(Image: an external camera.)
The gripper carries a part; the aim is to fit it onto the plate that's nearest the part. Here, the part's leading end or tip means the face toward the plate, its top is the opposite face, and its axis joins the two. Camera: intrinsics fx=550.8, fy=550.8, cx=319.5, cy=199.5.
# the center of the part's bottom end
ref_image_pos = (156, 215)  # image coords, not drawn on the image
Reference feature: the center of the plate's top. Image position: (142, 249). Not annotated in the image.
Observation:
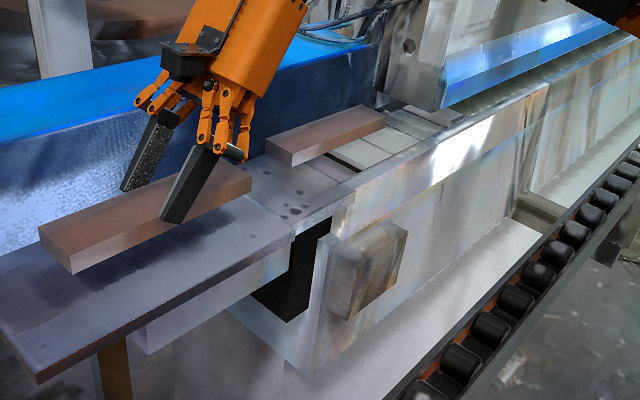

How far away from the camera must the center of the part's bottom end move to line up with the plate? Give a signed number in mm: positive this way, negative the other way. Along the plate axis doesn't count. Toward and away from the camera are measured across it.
-1
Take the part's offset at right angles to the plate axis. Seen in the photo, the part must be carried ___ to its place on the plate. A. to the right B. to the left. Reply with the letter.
B
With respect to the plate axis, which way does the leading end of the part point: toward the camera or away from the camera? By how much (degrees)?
Toward, 0.2°
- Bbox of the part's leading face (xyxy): [40, 171, 251, 274]
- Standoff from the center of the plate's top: 34 mm
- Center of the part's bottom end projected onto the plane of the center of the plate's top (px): (159, 247)
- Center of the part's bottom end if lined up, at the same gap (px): (140, 217)
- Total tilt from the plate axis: 0.5°
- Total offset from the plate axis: 14 mm
